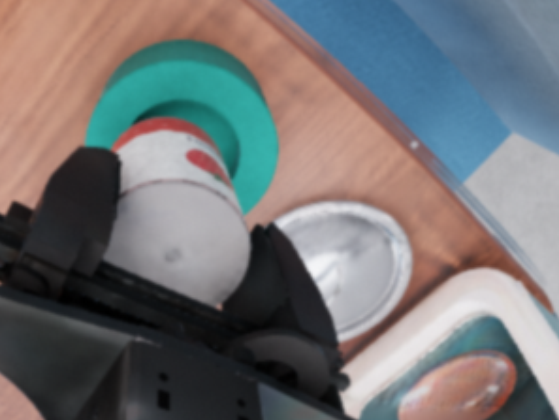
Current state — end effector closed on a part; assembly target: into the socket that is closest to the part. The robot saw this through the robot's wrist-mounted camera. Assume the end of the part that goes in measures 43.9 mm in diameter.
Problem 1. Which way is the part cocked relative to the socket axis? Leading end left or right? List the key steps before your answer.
Leading end at [164, 172]
50 mm back along its center line: [169, 238]
If it were straight, that would be at [158, 249]
The difference has a component of 10.9 px right
At about 3.45 px/mm, that's 10.9 / 3.45 = 3.2 mm
Its rear end leans asin(3.2 / 50) = 4° that way, so its leading end points left
=> Left
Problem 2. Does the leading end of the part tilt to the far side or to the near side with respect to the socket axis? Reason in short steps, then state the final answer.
If it were straight, the part would be seen about 27° from end-on
It's seen about 22° from end-on
Its rear end leans 27 - 22 = 5° to the near side, so its leading end points to the far side
=> Far side
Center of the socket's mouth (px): [181, 155]
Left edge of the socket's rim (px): [123, 152]
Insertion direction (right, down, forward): [0.00, -0.47, 0.88]
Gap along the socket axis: 16.8 mm
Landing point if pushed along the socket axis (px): [165, 153]
